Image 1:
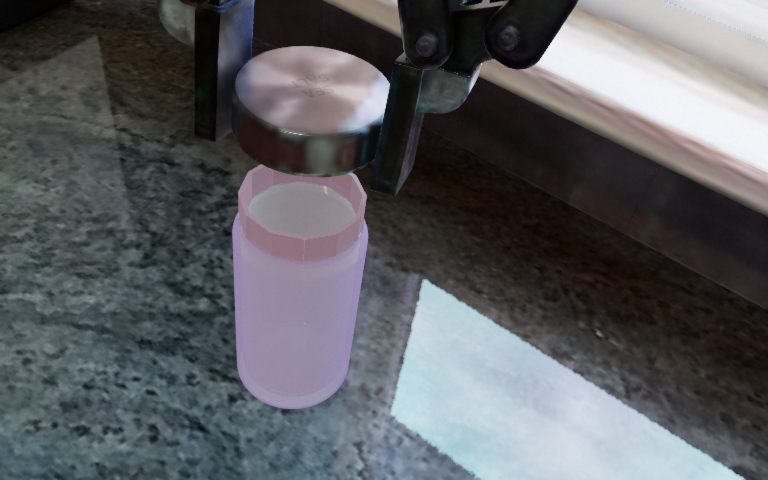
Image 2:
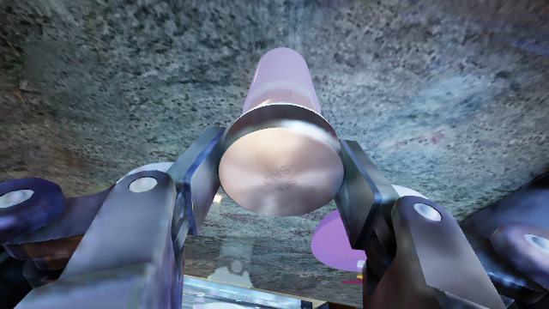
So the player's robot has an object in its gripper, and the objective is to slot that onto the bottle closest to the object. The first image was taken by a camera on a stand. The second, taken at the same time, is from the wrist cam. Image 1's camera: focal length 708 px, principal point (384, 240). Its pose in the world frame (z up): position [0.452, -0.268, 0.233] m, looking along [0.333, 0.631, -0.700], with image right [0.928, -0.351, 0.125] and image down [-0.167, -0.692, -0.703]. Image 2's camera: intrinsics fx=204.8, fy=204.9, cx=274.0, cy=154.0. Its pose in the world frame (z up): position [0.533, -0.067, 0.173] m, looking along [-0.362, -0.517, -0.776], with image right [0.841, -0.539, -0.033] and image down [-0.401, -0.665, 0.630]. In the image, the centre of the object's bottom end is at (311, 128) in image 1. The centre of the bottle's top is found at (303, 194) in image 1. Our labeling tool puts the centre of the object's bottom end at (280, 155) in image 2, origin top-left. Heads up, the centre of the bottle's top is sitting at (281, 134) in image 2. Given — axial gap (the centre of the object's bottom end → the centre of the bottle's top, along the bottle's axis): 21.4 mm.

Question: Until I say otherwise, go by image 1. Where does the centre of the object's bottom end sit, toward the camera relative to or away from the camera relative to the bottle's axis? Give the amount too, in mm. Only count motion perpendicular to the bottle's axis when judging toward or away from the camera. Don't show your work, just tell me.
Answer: Away, 4.5 mm
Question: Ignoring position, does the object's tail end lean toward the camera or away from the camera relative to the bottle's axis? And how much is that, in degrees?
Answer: 0°
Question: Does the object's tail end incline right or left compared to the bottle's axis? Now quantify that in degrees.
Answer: 0°
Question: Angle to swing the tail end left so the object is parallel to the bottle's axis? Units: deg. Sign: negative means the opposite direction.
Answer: 0
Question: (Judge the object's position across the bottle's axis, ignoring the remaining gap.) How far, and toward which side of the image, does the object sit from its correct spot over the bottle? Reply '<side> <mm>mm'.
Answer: right 1.1mm
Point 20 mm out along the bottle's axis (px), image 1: (306, 141)
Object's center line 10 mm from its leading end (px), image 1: (313, 98)
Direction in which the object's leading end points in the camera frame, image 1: [-0.13, 0.70, 0.70]
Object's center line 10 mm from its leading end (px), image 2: (280, 172)
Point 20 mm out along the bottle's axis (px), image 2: (280, 161)
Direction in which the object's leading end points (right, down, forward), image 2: [0.03, -0.63, 0.78]
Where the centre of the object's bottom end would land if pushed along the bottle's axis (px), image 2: (281, 126)
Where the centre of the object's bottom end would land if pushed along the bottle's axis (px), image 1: (307, 184)
